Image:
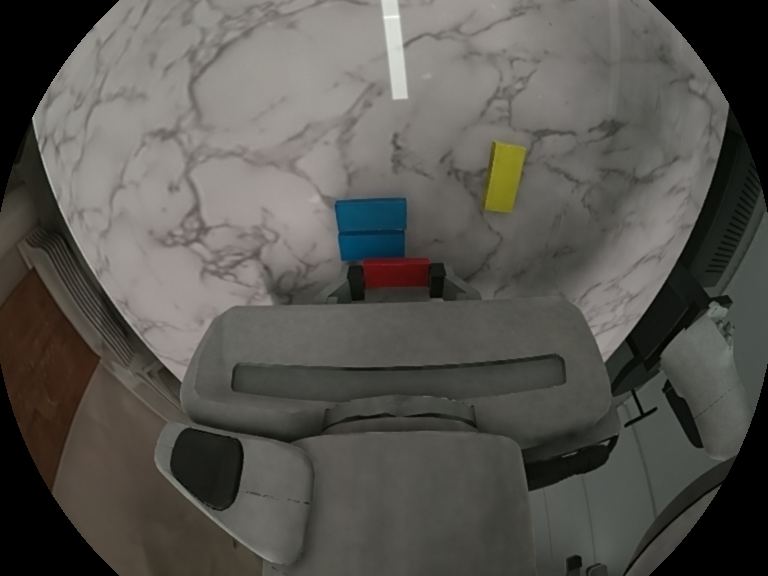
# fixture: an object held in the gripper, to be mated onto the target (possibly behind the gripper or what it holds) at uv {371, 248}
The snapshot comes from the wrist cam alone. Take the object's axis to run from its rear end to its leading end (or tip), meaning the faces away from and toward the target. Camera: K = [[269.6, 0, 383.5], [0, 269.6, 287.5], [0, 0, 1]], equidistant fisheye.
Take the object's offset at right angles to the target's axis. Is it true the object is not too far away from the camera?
No
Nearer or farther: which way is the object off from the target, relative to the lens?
Farther
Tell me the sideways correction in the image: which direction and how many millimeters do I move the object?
Left, 16.4 mm
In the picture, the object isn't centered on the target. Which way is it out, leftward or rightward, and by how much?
Rightward, 16.4 mm
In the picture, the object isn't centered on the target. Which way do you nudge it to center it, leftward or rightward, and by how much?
Leftward, 16.4 mm
